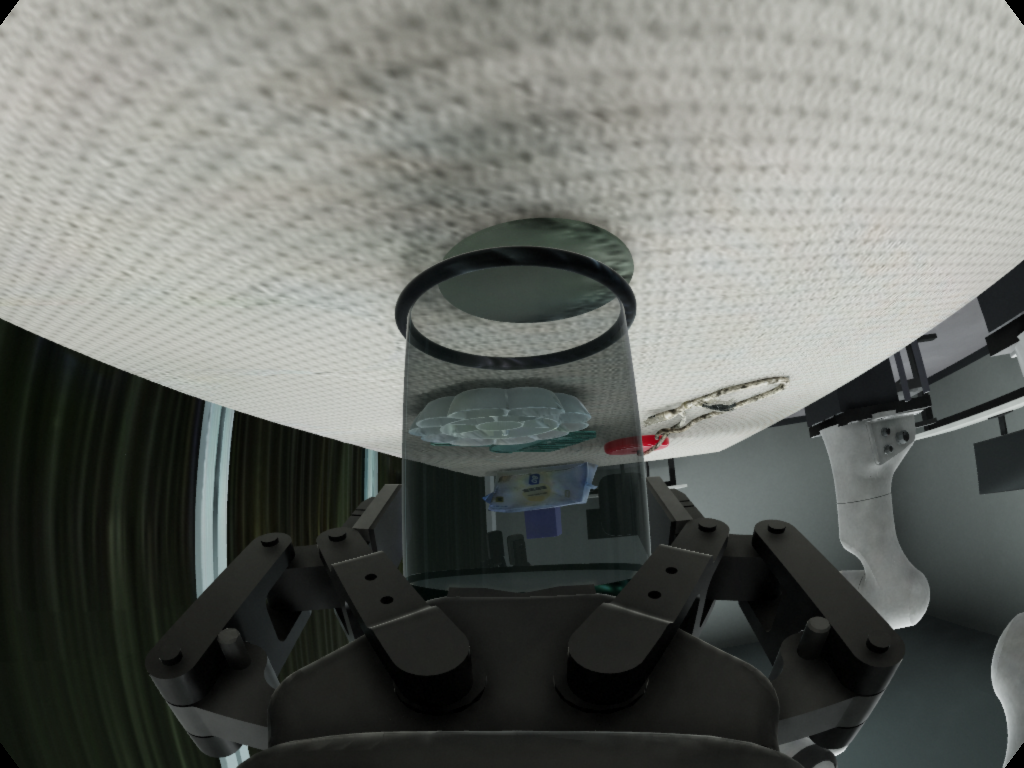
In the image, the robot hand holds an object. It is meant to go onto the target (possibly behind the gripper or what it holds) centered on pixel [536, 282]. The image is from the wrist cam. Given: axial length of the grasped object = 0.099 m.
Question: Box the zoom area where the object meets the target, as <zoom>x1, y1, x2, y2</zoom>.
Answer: <zoom>320, 110, 840, 630</zoom>
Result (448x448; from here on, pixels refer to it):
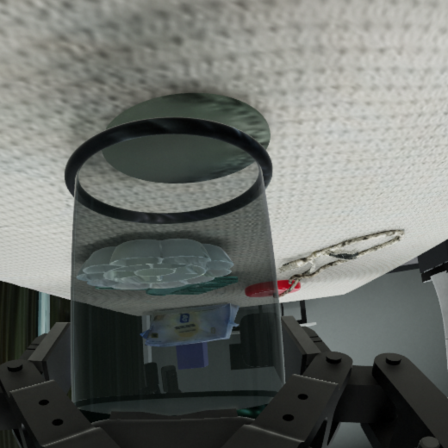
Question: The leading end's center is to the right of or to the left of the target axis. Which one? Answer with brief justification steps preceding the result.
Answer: Leading end at (167, 175), target at (186, 148)
Gap along the axis ≈ 13.4 mm
Pushed straight on, it lands at (166, 149)
Its miss has a component of 20.2 px to the left
Scale that way ≈ 2.18 px/mm
Offset = 20.2 / 2.18 = 9.3 mm
=> Left
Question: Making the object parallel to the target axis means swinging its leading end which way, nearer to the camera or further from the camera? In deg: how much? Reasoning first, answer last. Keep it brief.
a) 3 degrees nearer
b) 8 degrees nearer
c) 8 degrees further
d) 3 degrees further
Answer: If it were straight, the object would be seen about 64° from end-on
It's seen about 61° from end-on
Its rear end leans 64 - 61 = 3° nearer to the camera, so its leading end points further from the camera
=> a
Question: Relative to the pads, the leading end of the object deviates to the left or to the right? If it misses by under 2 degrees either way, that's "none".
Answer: none
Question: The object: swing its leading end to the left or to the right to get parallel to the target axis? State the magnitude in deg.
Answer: Left, 1 degree
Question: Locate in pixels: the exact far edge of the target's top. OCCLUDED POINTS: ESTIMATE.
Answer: (187, 183)
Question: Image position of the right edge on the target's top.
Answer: (269, 144)
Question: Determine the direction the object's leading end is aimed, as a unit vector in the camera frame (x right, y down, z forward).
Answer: [-0.04, -0.94, 0.34]
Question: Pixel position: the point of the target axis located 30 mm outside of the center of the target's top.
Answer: (191, 209)
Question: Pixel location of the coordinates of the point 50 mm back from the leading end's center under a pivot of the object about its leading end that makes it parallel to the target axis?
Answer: (174, 288)
